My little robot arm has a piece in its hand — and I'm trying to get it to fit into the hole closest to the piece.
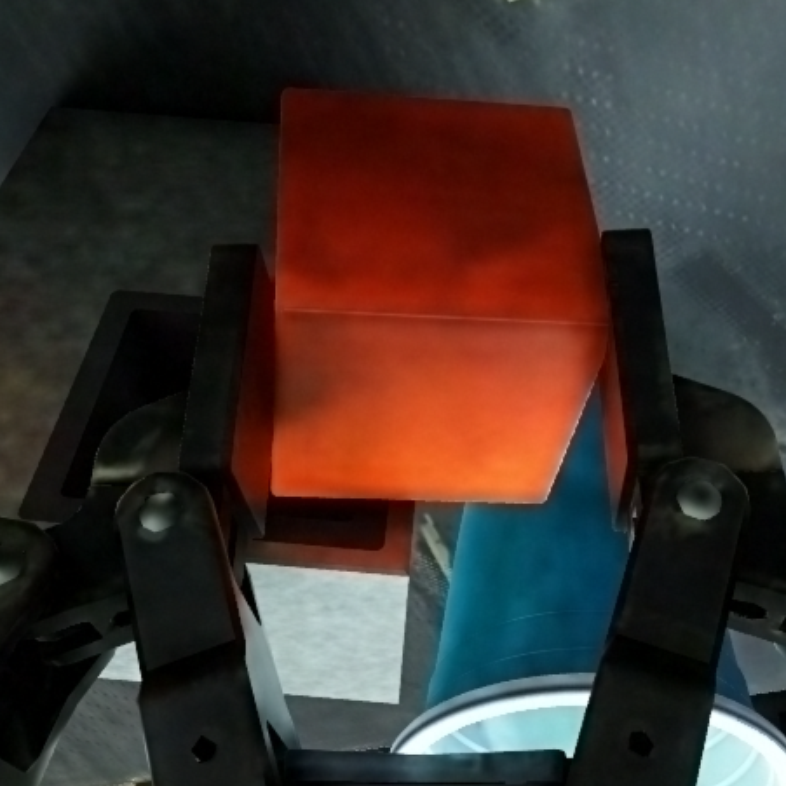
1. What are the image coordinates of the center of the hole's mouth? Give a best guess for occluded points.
(232,405)
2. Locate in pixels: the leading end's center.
(403,392)
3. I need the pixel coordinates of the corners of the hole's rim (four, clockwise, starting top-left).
(133,308), (380,328), (353,522), (56,497)
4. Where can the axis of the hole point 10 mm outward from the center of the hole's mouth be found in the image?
(228,366)
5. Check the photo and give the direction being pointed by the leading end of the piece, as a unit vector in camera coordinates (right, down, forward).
[-0.13, 0.62, 0.78]
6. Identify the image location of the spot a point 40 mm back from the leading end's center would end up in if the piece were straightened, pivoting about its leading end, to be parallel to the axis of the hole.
(414,207)
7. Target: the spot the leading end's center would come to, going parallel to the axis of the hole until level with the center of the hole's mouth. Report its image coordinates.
(401,427)
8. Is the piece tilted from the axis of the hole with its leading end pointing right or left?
left
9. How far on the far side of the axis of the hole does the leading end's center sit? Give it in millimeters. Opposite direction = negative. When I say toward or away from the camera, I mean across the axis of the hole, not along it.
-6.7
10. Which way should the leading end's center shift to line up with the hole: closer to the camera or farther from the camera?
farther
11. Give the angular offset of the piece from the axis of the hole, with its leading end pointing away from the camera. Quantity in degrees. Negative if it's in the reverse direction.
8
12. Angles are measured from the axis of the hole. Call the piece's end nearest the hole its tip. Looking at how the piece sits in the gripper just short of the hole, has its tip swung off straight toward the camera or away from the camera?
Its tip has swung 8° away from the camera.
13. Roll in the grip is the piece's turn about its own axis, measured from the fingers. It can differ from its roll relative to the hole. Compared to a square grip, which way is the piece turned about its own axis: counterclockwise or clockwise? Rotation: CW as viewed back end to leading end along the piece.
counterclockwise
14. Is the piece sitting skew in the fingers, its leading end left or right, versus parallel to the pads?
left
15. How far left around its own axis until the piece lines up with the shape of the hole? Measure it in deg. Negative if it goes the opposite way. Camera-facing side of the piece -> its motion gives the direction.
7
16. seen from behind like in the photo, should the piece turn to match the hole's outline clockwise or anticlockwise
clockwise
